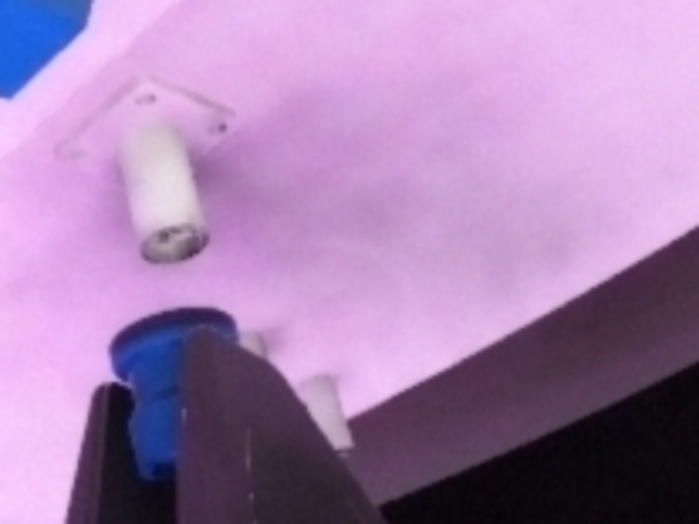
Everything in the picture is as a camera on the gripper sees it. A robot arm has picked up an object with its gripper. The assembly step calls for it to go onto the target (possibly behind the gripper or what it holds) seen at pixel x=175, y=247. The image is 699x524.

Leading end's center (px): (171,334)
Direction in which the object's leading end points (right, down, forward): [-0.21, -0.84, 0.50]
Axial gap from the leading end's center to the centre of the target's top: 1.2 cm
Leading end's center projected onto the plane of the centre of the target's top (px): (149,241)

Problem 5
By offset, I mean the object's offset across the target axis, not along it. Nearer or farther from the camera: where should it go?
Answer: farther

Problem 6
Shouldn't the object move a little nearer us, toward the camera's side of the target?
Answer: No
